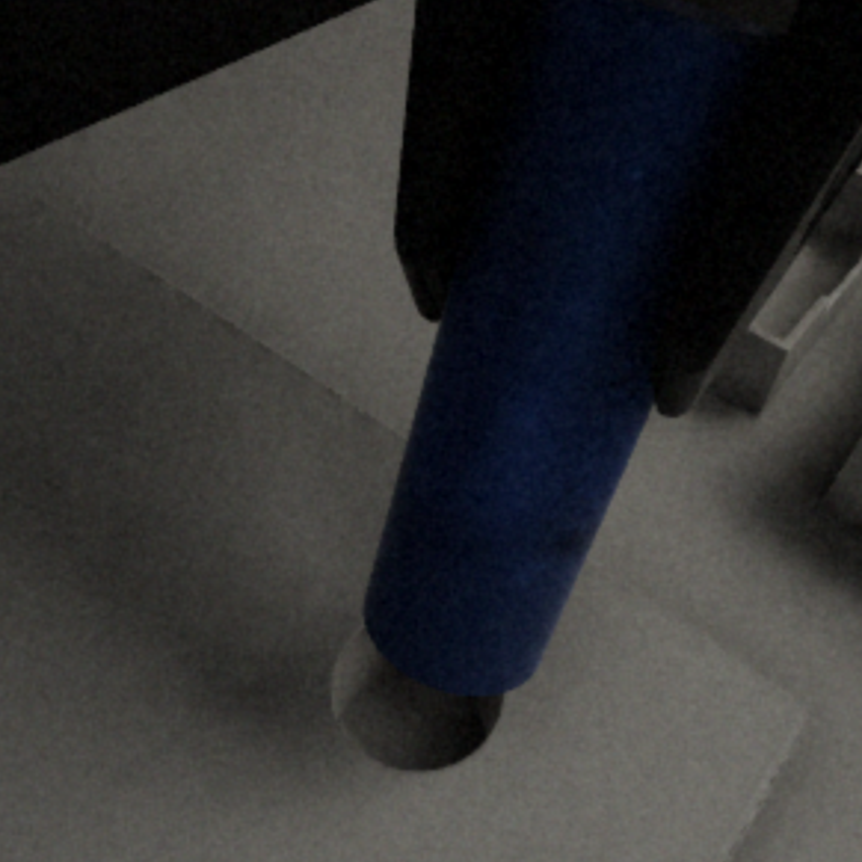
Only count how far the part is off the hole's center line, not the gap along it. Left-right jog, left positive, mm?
2 mm

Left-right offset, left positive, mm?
-2 mm

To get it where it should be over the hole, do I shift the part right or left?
left

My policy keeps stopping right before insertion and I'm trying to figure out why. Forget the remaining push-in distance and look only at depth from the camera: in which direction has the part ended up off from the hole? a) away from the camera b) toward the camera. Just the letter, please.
b

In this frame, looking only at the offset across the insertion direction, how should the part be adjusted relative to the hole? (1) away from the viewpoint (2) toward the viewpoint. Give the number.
1

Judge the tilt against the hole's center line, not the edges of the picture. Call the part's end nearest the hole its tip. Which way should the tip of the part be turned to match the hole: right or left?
Right

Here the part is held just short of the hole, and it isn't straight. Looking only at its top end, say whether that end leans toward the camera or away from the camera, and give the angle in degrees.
Away from the camera, 17°

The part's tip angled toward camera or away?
toward

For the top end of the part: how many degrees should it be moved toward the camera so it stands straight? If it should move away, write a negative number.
+17°
